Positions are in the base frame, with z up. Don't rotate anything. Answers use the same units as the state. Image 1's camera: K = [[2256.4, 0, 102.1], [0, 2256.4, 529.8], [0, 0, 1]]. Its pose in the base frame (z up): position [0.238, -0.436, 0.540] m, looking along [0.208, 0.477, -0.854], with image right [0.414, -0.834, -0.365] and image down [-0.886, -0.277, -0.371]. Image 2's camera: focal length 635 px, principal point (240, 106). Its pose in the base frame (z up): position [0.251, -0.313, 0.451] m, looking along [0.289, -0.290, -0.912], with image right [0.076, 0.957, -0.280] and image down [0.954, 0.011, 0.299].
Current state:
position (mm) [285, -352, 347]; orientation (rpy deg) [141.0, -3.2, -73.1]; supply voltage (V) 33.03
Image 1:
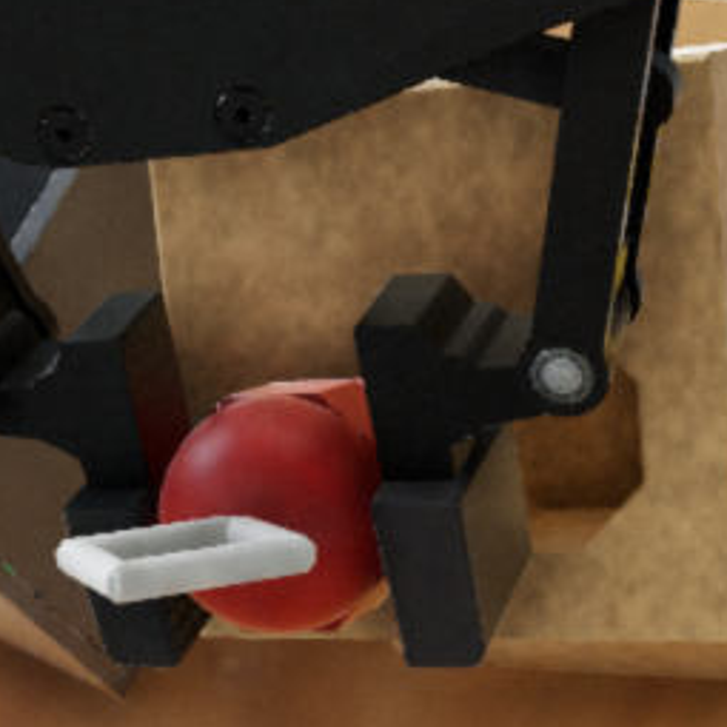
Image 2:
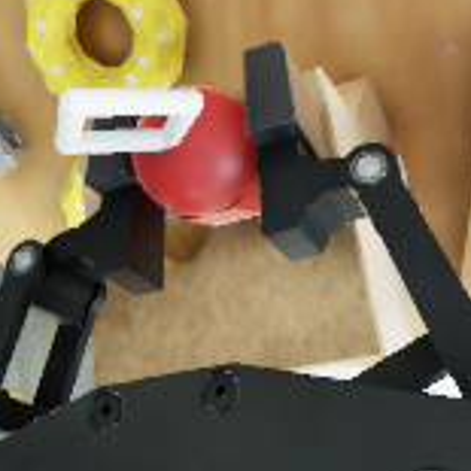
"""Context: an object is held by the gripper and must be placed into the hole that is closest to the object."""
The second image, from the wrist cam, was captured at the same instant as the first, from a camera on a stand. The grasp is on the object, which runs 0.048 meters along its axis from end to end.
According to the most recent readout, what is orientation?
[141.0, -3.2, -73.1]
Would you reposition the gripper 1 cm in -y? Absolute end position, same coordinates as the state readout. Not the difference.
[285, -362, 347]
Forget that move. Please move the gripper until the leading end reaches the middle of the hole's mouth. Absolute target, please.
[297, -367, 345]
